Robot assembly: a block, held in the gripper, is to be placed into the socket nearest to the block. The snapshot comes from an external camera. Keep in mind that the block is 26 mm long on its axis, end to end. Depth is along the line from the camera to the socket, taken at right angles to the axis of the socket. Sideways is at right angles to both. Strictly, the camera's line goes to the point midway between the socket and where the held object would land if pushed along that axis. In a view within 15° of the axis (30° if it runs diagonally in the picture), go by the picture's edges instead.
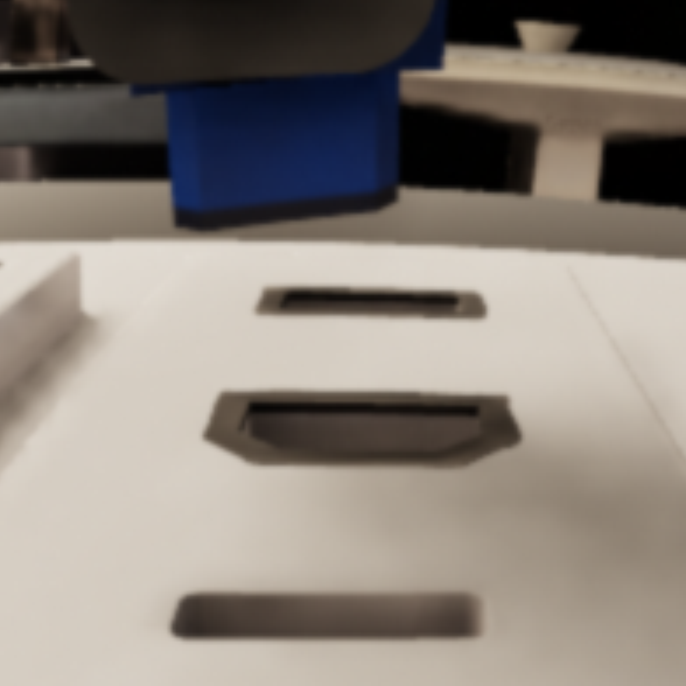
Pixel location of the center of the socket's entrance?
(359, 424)
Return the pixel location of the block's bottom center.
(284, 204)
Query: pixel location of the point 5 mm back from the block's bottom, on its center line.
(282, 137)
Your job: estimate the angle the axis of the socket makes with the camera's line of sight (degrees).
69
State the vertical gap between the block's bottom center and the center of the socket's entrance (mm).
15.8
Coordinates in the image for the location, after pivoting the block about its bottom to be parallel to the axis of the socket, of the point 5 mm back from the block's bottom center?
(288, 136)
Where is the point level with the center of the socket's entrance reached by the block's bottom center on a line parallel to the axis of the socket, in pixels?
(281, 410)
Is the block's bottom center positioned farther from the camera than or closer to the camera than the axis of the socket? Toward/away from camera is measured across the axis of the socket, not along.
farther
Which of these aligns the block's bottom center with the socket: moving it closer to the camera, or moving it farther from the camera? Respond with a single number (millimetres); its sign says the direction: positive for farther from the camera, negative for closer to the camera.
-3.3
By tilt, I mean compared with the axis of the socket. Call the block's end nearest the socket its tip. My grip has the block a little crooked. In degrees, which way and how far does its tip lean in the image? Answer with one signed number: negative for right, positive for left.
-5°
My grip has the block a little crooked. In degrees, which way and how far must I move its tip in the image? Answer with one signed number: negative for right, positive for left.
5°
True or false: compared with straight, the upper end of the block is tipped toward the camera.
True
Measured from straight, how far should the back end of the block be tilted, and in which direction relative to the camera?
8°, away from the camera
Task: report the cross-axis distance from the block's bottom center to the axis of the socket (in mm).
6.8
